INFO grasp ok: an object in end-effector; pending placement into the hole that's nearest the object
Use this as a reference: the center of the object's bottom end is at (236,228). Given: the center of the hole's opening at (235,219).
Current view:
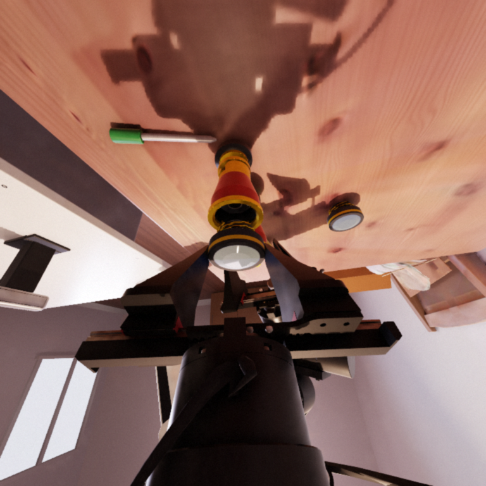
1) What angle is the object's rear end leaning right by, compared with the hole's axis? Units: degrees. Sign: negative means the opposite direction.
0
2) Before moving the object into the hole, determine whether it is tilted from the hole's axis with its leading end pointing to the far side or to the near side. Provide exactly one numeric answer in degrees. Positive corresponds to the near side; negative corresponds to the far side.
-5
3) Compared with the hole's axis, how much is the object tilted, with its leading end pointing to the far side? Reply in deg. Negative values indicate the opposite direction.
5
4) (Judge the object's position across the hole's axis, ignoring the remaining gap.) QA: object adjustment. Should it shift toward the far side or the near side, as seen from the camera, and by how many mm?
Near side, 11.5 mm
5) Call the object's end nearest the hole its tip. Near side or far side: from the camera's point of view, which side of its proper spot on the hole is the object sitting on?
Far side
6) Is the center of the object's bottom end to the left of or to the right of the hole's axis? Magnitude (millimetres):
Right, 0.1 mm
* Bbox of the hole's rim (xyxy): [213, 203, 257, 231]
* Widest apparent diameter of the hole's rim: 45 px
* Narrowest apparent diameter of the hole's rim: 28 px
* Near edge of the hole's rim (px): (235,203)
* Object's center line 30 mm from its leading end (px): (236,253)
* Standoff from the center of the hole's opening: 3.2 mm
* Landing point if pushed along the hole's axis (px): (236,226)
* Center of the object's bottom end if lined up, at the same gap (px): (235,221)
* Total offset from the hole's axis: 11.5 mm
